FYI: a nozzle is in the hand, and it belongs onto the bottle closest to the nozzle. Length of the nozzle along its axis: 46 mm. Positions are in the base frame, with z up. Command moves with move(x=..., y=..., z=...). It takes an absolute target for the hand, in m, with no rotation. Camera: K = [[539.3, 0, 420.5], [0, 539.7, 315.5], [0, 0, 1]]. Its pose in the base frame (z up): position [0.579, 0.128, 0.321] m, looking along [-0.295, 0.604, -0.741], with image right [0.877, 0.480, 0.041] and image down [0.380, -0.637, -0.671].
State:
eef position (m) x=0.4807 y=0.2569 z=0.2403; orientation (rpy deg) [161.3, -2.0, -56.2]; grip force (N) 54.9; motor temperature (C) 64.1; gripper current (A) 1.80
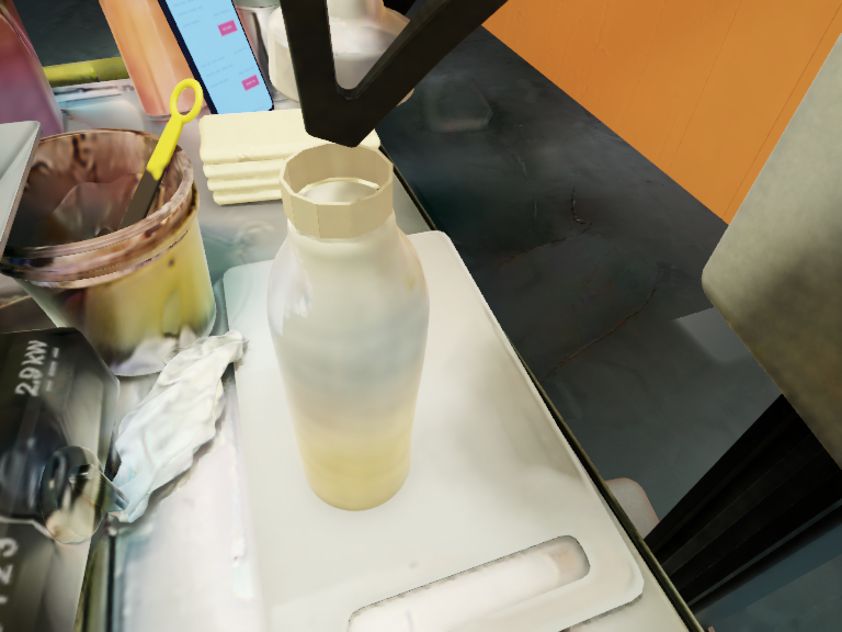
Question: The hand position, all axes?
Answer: x=0.4807 y=0.2569 z=0.2403
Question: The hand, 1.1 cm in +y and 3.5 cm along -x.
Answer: move(x=0.4457, y=0.2679, z=0.2403)
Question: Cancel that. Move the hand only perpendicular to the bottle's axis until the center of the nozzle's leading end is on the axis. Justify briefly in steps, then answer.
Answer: Now at x=0.4807 y=0.2569 z=0.2403
Move by x=-0.0033 y=-0.0021 z=0.0000
x: 0.4807 - 0.0033 = 0.4774
y: 0.2569 - 0.0021 = 0.2548
z: 0.2403 + 0.0000 = 0.2403
Answer: move(x=0.4774, y=0.2548, z=0.2403)
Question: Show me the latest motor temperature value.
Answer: 64.1 C
